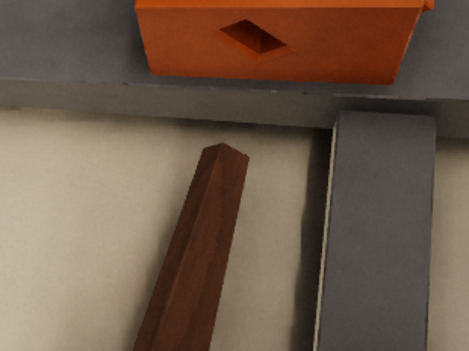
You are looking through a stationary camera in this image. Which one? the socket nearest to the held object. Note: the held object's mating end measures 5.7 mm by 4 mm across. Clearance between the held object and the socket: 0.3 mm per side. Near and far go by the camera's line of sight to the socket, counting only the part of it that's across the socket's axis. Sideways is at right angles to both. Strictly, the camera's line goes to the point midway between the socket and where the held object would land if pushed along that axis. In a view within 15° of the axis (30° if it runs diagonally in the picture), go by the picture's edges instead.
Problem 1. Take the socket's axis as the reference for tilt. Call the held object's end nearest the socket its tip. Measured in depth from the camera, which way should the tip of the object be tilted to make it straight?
Toward the camera

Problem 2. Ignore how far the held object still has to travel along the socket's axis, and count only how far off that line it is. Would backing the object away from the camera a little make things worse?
Yes

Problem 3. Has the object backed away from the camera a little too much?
Yes

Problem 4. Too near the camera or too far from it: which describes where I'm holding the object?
Too far from it.

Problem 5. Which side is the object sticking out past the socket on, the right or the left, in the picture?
left

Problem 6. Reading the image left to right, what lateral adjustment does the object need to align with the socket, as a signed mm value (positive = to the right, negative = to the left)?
+1.5 mm

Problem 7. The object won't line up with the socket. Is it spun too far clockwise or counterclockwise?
It's spun 9° too far counterclockwise.

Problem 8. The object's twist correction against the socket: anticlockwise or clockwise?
The twist correction is clockwise.

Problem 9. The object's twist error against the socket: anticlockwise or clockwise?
The twist error is anticlockwise.

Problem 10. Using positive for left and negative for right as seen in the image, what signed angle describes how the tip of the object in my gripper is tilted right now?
-7°

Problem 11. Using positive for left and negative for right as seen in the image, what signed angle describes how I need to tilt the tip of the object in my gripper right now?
7°

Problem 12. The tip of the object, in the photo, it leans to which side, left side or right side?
right
